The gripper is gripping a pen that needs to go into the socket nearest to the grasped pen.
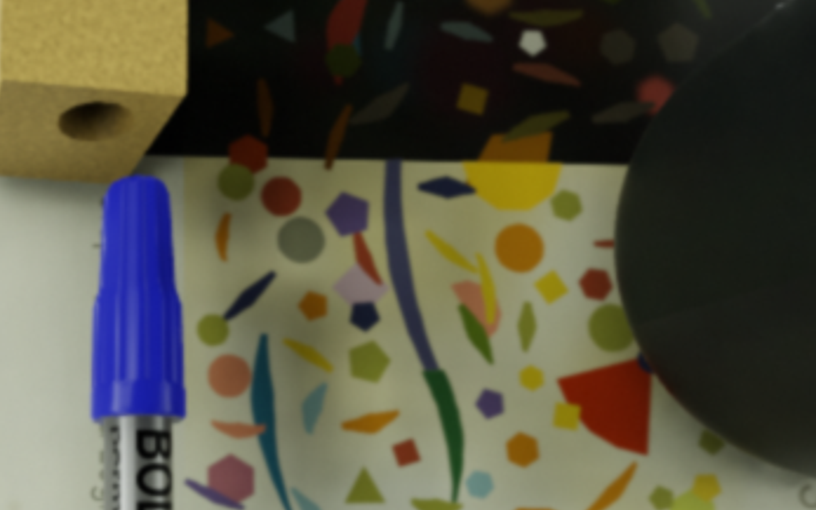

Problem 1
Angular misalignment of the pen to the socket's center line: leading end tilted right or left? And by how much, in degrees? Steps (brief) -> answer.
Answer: Leading end at [136, 188]
50 mm back along its center line: [137, 420]
If it were straight, that would be at [134, 421]
The difference has a component of 3.1 px right
At about 4.88 px/mm, that's 3.1 / 4.88 = 0.6 mm
Its tail end leans asin(0.6 / 50) = 1° that way, so its leading end points left
So: Left, 1°
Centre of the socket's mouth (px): [95, 122]
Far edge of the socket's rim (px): [96, 141]
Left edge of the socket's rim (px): [56, 124]
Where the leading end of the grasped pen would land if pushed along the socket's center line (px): [137, 118]
